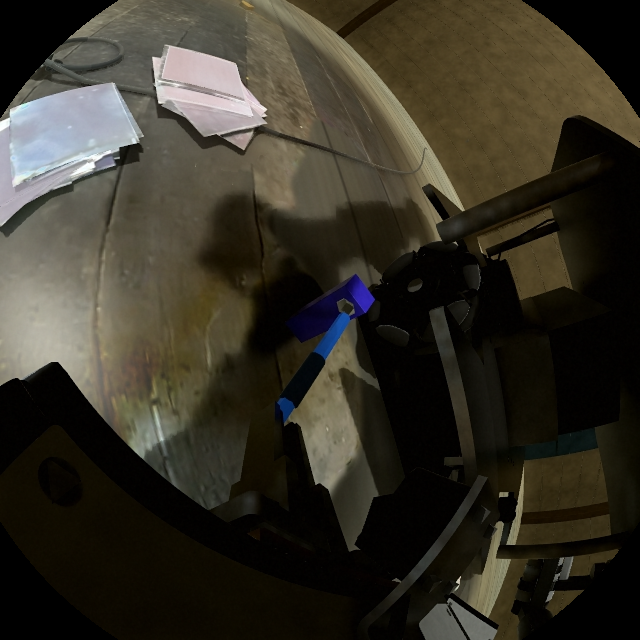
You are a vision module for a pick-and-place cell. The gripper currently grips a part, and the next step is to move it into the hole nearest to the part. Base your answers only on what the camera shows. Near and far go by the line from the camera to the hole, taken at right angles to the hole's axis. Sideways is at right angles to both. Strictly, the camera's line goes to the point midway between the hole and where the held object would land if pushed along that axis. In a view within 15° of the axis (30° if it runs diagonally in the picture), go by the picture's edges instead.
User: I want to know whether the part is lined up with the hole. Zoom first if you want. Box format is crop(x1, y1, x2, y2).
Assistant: crop(300, 260, 400, 360)
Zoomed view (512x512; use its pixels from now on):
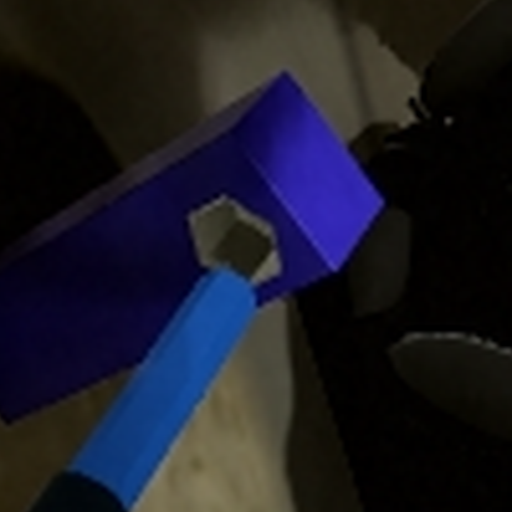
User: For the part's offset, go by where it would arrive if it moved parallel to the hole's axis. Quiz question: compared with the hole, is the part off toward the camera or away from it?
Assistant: Away from it
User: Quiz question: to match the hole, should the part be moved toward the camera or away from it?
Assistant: Toward it
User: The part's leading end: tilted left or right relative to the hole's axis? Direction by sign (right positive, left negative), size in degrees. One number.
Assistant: -4
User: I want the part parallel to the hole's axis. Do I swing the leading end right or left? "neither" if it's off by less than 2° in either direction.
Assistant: right
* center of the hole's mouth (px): [235, 244]
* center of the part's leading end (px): [228, 293]
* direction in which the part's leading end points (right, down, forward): [0.45, -0.59, 0.67]
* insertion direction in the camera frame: [0.49, -0.55, 0.67]
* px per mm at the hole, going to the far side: 5.1
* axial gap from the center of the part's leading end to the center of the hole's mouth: 5.6 mm
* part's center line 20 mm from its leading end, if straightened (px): [164, 374]
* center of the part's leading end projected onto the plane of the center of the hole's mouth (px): [245, 272]
